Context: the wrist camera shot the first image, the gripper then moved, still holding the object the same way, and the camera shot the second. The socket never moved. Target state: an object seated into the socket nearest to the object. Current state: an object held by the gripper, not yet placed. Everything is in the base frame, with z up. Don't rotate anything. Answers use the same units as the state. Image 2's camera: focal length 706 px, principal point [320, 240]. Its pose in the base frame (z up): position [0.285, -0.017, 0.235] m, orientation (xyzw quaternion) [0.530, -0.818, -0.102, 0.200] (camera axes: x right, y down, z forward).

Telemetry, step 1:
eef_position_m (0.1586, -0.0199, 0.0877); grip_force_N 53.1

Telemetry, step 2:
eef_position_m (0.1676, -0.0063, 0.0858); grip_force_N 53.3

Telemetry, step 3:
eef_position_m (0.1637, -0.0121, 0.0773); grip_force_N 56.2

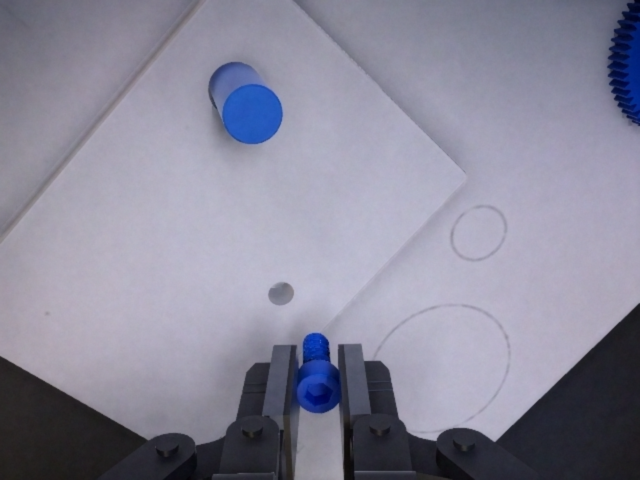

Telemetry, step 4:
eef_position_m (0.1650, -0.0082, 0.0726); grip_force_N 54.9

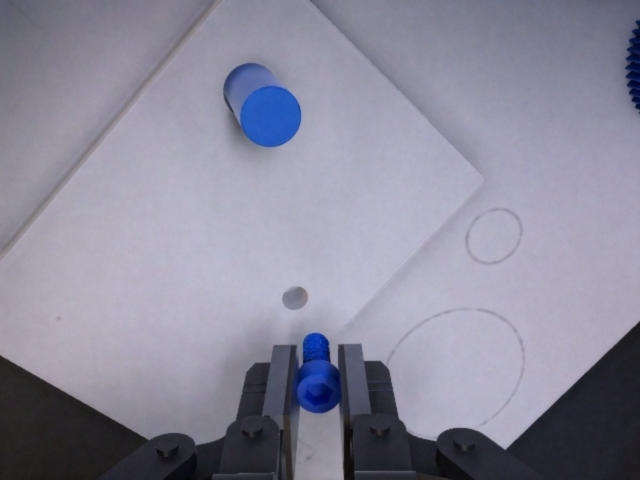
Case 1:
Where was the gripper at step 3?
(0.1637, -0.0121, 0.0773)
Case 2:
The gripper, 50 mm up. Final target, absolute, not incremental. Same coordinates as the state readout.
(0.1650, -0.0082, 0.1226)
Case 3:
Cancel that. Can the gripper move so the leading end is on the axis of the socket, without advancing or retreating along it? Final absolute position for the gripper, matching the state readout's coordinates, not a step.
(0.1677, -0.0078, 0.0726)
